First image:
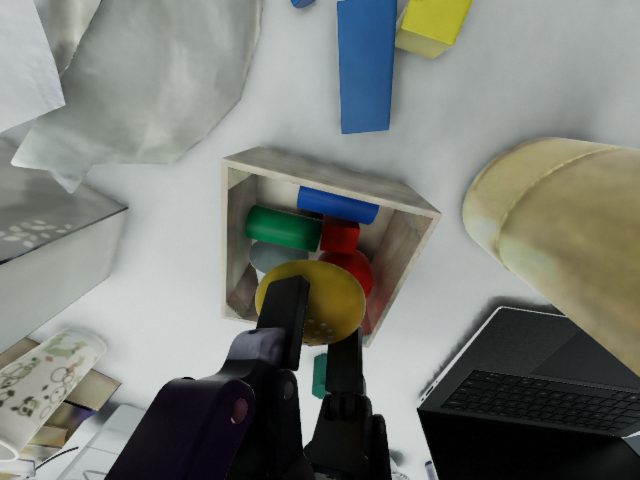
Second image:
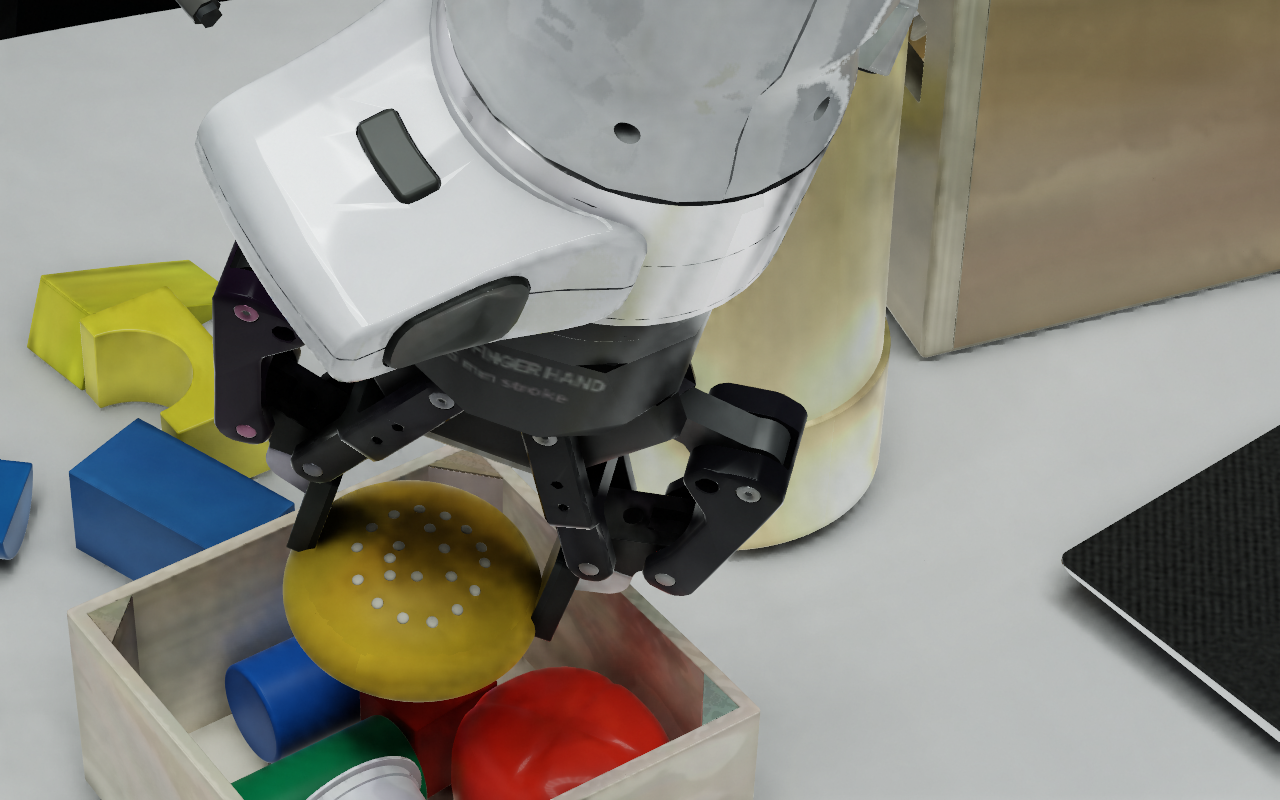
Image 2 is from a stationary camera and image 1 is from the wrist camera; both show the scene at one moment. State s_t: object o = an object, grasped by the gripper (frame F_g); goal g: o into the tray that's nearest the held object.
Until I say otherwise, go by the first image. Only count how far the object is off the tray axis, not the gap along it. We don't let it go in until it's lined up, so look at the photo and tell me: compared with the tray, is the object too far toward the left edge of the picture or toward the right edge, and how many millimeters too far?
Toward the right edge, 0.8 mm
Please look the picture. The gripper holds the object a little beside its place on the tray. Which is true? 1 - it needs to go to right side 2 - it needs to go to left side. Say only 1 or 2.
2
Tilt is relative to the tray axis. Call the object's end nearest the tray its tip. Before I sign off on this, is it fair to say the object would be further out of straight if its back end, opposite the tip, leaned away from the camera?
Yes
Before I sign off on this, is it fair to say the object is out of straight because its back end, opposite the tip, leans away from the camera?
Yes
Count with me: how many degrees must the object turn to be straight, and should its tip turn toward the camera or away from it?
7.9 degrees, away from the camera.
